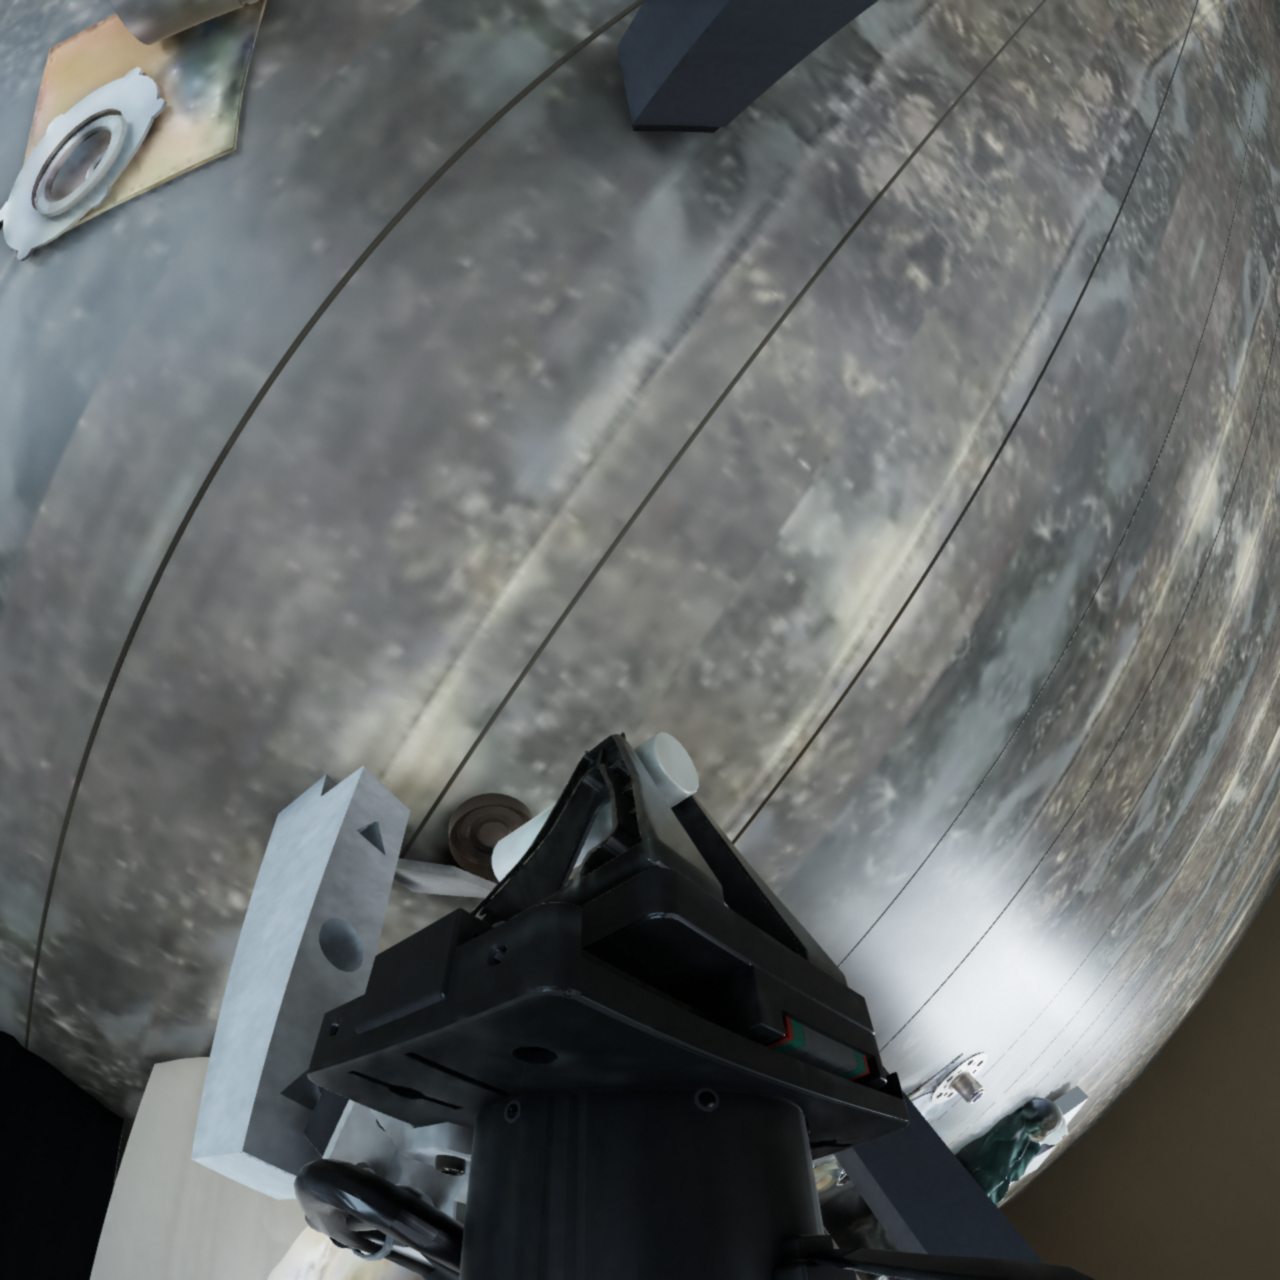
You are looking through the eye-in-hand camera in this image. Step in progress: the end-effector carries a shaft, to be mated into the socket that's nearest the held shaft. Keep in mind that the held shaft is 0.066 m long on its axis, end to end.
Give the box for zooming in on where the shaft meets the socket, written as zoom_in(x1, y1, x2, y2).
zoom_in(250, 560, 840, 1150)
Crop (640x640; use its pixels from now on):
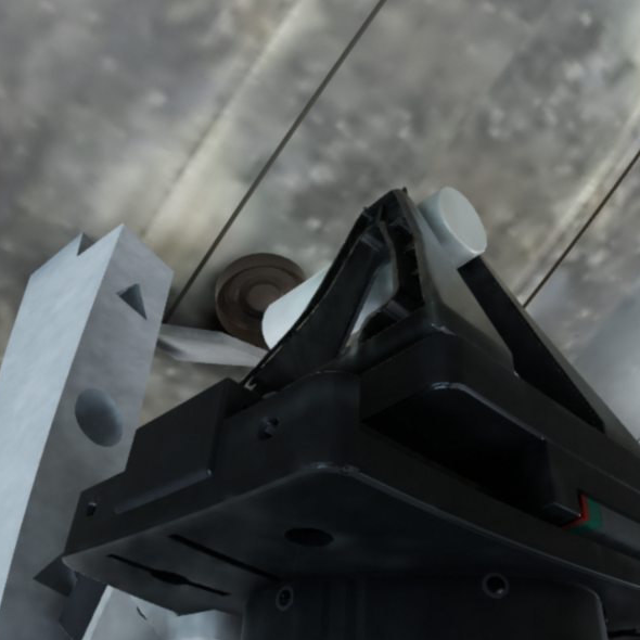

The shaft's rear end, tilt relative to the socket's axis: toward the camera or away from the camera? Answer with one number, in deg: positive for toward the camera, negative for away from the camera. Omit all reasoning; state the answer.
12.4

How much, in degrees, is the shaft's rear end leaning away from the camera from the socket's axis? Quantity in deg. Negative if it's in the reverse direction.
-12.4

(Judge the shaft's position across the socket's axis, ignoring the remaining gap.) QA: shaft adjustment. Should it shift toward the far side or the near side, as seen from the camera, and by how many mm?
Near side, 3.3 mm

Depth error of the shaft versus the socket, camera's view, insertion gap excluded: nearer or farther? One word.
farther
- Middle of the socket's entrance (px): (99, 417)
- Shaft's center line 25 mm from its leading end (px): (347, 296)
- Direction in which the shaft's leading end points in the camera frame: [-0.75, 0.57, 0.33]
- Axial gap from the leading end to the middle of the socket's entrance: 78.9 mm
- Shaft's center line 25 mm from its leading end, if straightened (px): (356, 292)
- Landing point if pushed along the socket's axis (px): (112, 426)
